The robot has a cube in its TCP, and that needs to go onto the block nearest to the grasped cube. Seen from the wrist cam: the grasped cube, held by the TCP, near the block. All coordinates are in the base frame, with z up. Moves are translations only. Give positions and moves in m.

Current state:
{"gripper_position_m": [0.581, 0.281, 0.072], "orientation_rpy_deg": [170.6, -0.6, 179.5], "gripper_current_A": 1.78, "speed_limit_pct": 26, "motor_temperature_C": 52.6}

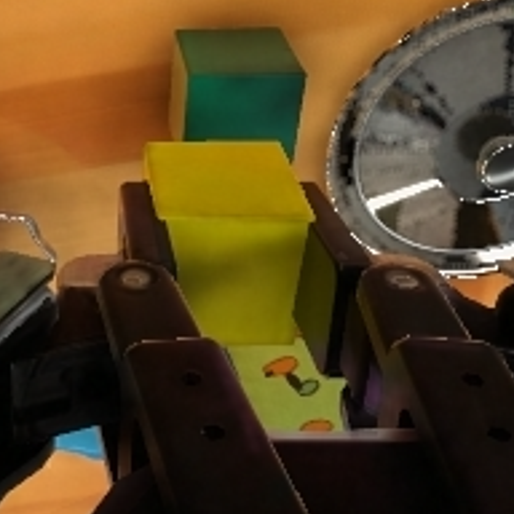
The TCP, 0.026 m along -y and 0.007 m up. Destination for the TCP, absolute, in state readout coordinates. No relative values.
[0.581, 0.255, 0.079]
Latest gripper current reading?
1.78 A
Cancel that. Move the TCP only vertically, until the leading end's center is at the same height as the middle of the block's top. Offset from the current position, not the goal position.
[0.000, 0.000, -0.032]
